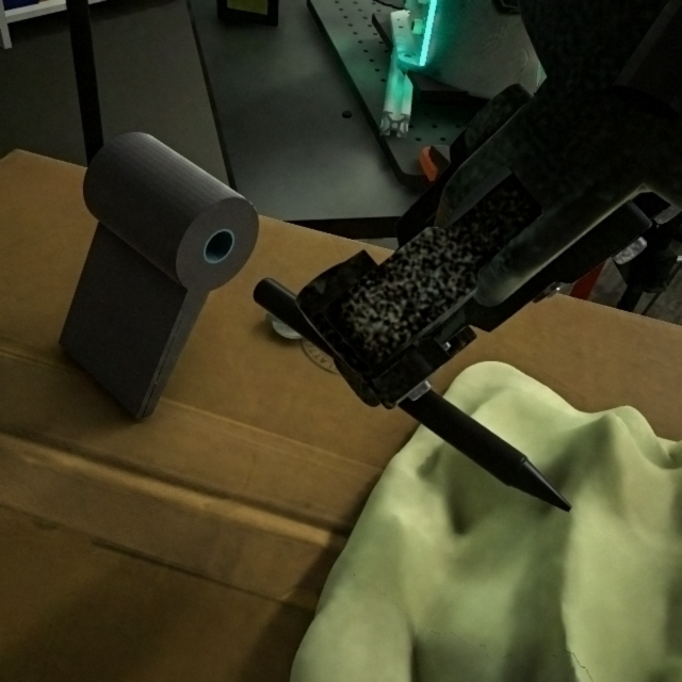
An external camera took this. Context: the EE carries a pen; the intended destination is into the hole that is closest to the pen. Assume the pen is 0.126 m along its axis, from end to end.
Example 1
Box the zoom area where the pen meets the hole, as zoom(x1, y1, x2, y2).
zoom(170, 170, 330, 330)
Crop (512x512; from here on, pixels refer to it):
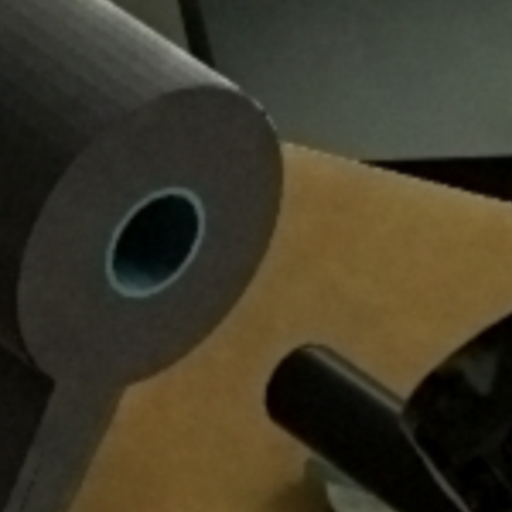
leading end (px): [292, 378]
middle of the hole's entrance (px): [156, 242]
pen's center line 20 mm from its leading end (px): [419, 468]
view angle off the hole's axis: 52°
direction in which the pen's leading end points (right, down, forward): [-0.73, -0.52, 0.44]
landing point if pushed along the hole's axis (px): [152, 275]
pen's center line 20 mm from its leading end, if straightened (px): [418, 471]
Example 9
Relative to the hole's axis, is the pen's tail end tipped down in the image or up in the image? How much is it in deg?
up, 1°
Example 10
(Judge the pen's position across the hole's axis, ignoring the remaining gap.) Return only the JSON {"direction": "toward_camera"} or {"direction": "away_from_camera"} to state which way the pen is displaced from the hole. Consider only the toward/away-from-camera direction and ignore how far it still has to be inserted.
{"direction": "away_from_camera"}
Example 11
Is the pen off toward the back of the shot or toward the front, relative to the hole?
Toward the back
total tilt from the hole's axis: 1°
